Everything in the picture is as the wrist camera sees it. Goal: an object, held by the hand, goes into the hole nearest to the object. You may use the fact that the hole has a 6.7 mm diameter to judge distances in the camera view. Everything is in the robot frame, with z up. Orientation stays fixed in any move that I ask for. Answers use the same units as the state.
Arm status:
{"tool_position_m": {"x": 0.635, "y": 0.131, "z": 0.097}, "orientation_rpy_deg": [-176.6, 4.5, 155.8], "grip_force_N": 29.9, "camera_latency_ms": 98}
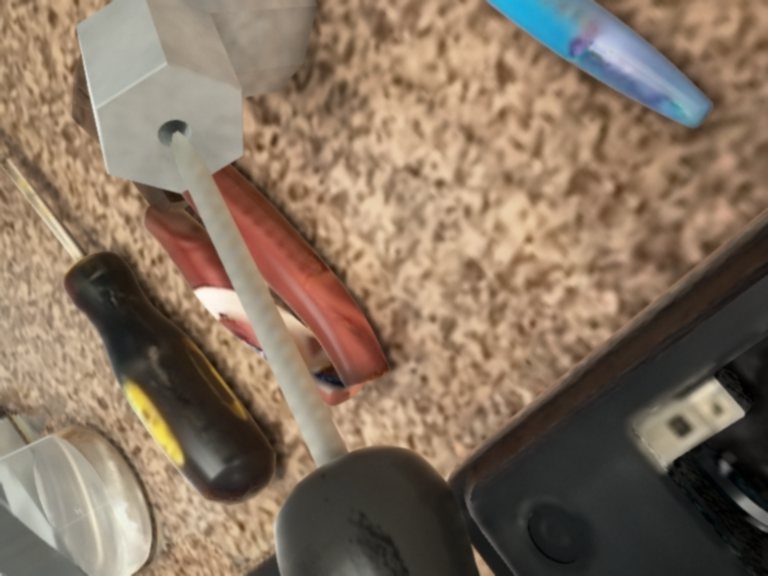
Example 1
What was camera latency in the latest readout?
98 ms
